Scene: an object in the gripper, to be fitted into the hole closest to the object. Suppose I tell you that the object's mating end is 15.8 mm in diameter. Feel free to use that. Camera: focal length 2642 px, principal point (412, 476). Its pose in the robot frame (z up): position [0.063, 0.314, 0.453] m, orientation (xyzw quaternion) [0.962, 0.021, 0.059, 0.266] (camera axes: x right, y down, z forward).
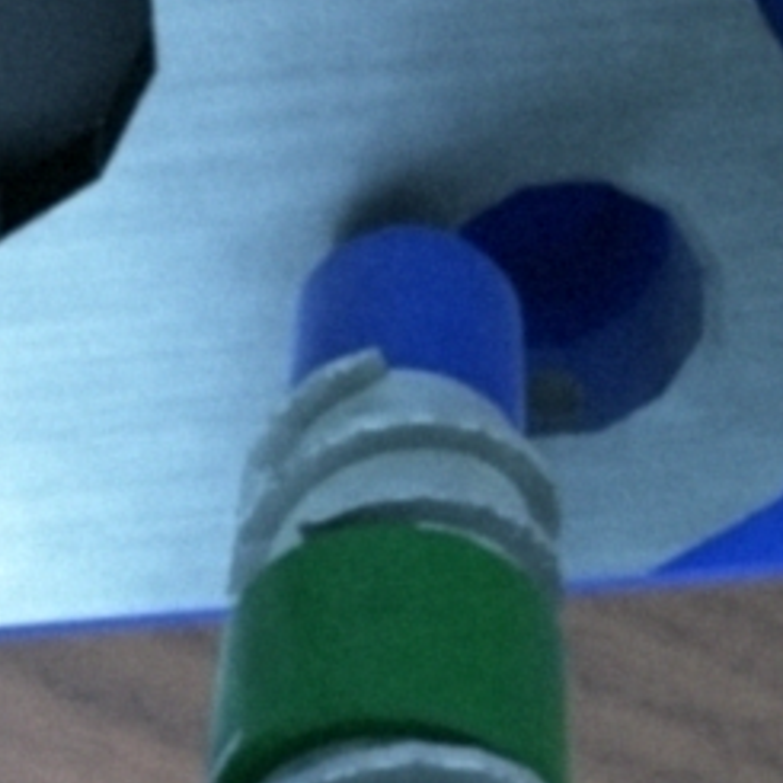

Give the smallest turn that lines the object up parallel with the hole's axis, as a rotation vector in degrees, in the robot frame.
[-5, 7, 0]
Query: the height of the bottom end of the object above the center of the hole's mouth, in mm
4.3 mm
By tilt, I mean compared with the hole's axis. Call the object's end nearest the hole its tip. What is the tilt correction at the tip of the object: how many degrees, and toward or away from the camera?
3° away from the camera
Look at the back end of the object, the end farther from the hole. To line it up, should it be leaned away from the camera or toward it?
Toward it
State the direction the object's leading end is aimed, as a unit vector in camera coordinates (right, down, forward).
[0.02, -0.58, 0.81]
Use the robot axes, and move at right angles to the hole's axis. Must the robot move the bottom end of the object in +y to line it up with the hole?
No
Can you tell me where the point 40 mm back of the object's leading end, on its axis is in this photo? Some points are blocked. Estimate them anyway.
(393, 670)
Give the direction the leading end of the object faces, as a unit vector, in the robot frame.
[0.12, 0.09, -0.99]
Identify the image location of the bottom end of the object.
(408, 303)
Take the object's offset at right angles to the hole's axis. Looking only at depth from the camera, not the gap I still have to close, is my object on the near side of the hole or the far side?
It's on the near side.
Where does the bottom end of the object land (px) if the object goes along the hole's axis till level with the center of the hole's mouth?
(402, 276)
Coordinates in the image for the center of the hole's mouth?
(565, 320)
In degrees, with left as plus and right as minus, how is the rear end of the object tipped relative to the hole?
+8°
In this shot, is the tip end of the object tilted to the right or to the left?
It's tilted to the right.
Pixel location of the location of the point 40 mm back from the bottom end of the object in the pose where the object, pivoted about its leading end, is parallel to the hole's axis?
(479, 624)
